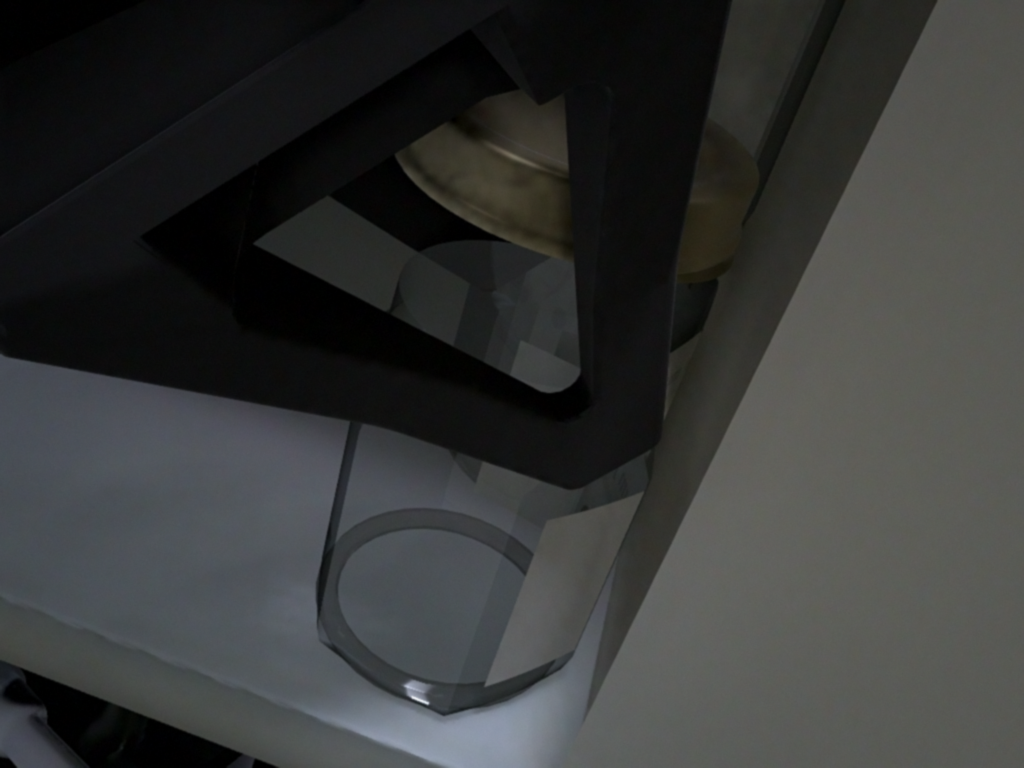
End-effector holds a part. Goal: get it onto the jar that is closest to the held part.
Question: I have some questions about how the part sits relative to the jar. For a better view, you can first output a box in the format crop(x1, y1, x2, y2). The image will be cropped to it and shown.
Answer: crop(240, 0, 850, 610)
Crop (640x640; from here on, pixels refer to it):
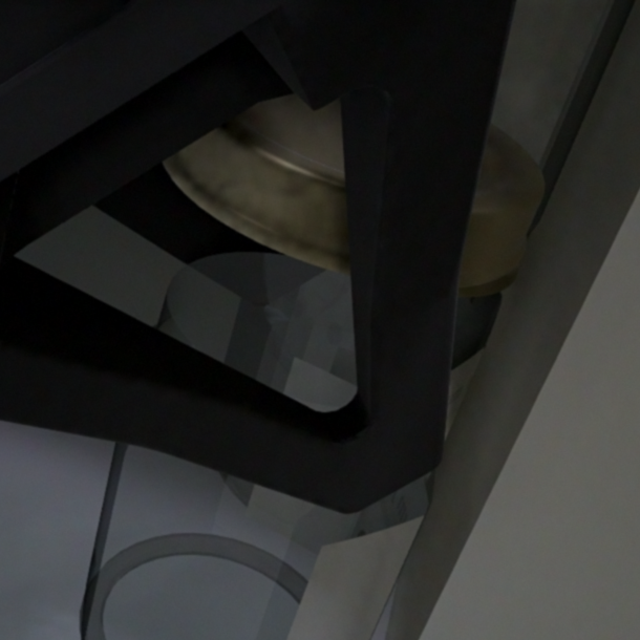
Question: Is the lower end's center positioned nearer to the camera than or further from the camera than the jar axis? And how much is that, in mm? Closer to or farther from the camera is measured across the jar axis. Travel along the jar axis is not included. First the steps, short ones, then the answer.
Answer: Lower end at (343, 190), jar at (309, 322)
Gap along the axis ≈ 21.2 mm
Pushed straight on, it lands at (299, 330)
Its miss has a component of 10.7 px nearer to the camera
Scale that way ≈ 3.37 px/mm
Offset = 10.7 / 3.37 = 3.2 mm
Final answer: Nearer, 3.2 mm
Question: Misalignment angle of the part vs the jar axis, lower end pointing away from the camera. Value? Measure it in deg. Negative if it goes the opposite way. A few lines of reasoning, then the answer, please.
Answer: If it were straight, the part would be seen about 70° from end-on
It's seen about 69° from end-on
Its back end leans 70 - 69 = 1° nearer to the camera, so its lower end points further from the camera
Final answer: 1
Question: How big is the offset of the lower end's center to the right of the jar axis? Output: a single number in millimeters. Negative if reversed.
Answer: -1.1
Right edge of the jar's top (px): (449, 366)
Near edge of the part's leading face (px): (317, 268)
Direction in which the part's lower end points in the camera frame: [-0.26, 0.79, 0.55]
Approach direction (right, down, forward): [-0.26, 0.80, 0.54]
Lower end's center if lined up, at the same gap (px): (354, 184)
